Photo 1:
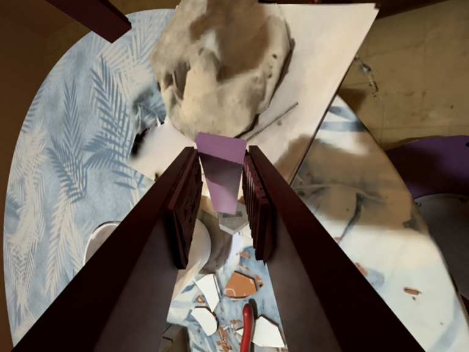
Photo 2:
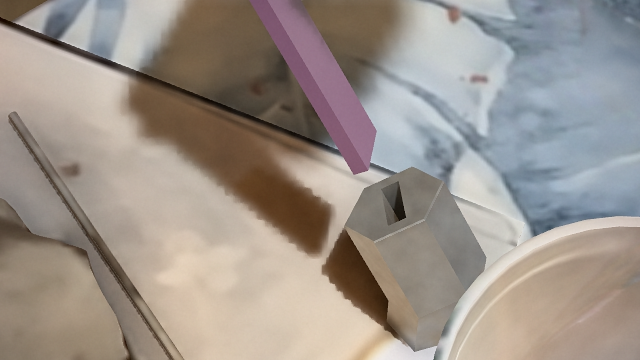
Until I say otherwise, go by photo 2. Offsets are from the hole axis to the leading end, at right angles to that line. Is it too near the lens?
Yes

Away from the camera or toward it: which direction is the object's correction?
Away from the camera.

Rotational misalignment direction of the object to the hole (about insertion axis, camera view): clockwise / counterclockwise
clockwise

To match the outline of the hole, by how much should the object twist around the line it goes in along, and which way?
Anticlockwise, 15°.

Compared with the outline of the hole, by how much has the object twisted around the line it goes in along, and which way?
Clockwise, 15°.

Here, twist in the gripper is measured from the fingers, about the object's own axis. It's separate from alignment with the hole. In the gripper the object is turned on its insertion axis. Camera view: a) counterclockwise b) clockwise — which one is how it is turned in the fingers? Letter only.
b
